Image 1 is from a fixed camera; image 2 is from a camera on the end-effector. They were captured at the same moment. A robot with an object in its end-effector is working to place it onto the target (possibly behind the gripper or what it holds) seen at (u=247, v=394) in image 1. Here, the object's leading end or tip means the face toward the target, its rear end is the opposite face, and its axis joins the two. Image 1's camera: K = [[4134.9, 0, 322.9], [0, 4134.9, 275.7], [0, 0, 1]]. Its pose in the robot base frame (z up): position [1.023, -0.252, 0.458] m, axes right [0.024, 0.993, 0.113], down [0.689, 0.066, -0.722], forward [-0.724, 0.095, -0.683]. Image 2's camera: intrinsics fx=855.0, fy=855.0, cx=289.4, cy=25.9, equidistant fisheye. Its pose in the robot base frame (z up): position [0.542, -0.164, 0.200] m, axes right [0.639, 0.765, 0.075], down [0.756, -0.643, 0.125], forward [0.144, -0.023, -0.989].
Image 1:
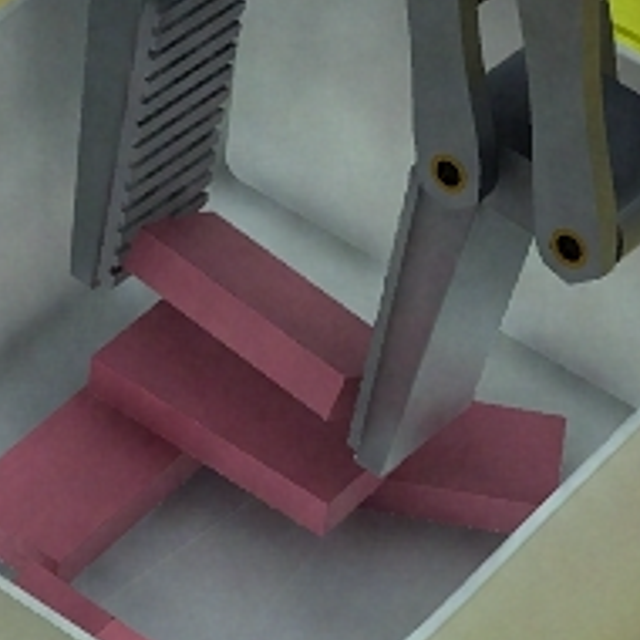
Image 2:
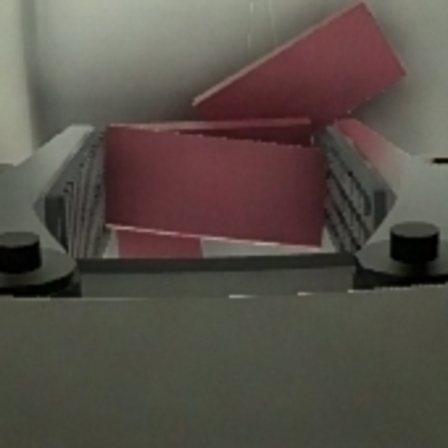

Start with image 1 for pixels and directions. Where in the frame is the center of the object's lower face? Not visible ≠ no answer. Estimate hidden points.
(259, 333)

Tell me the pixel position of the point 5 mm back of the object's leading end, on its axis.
(271, 304)

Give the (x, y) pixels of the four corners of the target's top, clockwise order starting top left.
(87, 356), (171, 288), (408, 433), (328, 506)

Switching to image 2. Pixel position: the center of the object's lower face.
(212, 191)

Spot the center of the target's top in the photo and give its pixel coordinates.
(211, 172)

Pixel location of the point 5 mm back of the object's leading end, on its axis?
(212, 188)

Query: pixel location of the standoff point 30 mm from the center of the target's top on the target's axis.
(209, 218)

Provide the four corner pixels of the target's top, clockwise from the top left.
(105, 131), (313, 123), (315, 210), (113, 219)

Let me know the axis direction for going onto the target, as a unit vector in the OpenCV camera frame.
[-0.08, -0.12, 0.99]

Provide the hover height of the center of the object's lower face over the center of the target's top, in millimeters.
13

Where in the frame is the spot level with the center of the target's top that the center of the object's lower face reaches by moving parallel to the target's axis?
(213, 172)

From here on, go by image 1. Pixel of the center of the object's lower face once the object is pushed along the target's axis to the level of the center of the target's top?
(250, 396)

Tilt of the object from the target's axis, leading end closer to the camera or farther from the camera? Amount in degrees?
21 degrees closer

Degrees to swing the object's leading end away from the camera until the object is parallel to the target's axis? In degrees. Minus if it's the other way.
21

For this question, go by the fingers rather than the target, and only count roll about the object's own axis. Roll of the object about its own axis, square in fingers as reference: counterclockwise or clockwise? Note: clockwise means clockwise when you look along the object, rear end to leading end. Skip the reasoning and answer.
clockwise

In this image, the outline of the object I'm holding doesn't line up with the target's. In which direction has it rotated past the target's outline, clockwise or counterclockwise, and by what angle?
Clockwise, 9°.

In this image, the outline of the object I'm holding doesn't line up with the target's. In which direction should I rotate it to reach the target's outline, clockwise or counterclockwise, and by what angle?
Counterclockwise, 9°.

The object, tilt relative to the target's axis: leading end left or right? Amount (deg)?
14 degrees left

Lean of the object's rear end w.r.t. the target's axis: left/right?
right

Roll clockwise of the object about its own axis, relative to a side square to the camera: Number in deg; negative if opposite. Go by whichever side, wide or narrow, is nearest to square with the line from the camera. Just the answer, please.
32

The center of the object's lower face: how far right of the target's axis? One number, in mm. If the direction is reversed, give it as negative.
0

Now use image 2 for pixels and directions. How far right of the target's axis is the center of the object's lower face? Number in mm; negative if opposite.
0
